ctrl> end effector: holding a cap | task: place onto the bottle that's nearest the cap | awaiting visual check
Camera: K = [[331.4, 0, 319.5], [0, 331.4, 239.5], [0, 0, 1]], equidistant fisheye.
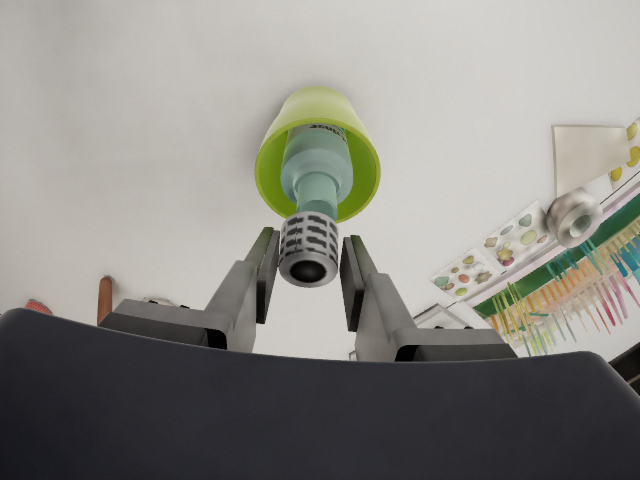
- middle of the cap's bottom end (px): (309, 233)
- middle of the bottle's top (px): (317, 214)
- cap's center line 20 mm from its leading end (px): (308, 266)
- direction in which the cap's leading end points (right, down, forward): [0.02, -0.72, 0.69]
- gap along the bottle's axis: 8 mm
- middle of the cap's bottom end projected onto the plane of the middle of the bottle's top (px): (310, 222)
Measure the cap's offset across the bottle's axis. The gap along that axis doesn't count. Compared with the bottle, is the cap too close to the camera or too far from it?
Too far
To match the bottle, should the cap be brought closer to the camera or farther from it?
Closer
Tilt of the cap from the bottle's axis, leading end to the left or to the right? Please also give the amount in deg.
right, 1°
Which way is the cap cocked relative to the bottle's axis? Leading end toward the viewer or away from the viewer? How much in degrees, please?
toward, 5°
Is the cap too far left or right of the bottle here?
left
